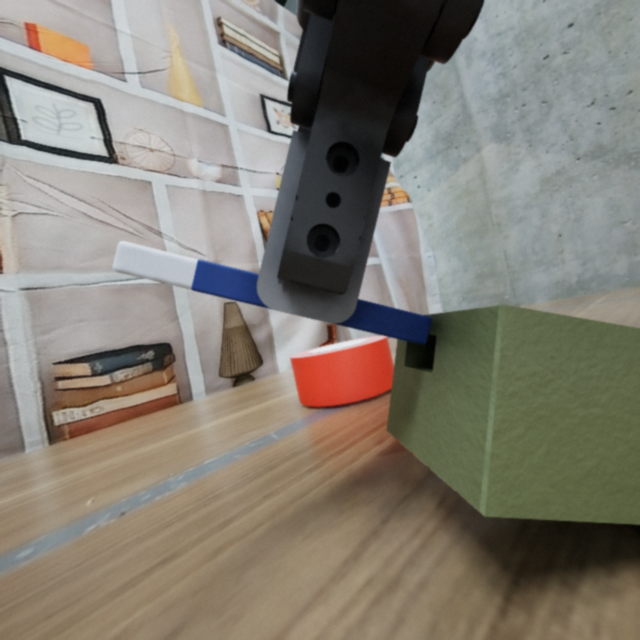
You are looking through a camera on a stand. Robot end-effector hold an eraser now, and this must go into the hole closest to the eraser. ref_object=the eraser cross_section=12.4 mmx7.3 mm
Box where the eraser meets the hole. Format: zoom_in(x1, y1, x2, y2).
zoom_in(320, 240, 490, 410)
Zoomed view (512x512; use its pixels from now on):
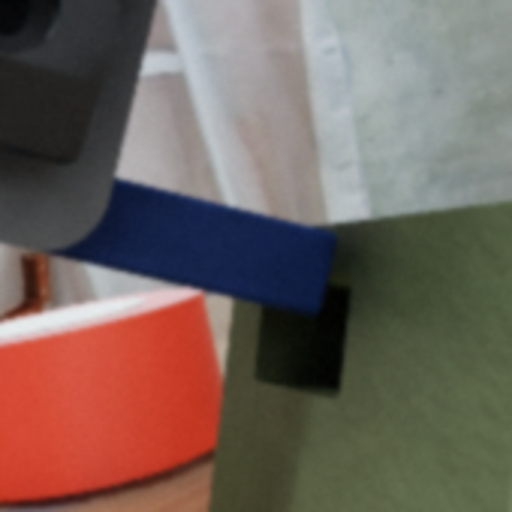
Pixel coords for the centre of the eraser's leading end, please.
[296, 271]
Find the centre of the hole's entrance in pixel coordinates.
[298, 331]
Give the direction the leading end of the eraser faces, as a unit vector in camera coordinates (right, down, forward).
[0.96, 0.23, 0.13]
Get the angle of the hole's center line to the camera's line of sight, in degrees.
62
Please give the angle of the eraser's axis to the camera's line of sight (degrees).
63
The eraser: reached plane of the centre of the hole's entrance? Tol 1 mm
yes
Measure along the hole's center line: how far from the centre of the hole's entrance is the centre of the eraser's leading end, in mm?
0.8 mm
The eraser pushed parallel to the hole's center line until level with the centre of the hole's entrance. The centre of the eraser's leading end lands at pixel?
[305, 272]
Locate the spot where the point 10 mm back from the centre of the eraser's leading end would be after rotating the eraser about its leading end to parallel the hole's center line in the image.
[192, 255]
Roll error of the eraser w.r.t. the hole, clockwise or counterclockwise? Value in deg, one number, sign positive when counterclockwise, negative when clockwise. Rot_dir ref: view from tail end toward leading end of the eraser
-5
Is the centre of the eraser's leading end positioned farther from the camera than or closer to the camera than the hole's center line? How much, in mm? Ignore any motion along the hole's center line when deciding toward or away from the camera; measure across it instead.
0.3 mm farther
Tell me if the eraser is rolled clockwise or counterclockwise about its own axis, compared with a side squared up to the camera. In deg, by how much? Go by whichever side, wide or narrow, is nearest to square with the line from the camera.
2° counterclockwise
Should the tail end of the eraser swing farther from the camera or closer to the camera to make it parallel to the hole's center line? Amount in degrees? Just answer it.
1° closer
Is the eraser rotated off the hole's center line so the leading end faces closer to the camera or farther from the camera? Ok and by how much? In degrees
1° closer
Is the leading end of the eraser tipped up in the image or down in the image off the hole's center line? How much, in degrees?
5° down
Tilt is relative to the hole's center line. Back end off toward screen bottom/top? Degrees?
Toward screen top, 5°
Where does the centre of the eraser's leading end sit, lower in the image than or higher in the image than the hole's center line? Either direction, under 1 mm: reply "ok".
higher
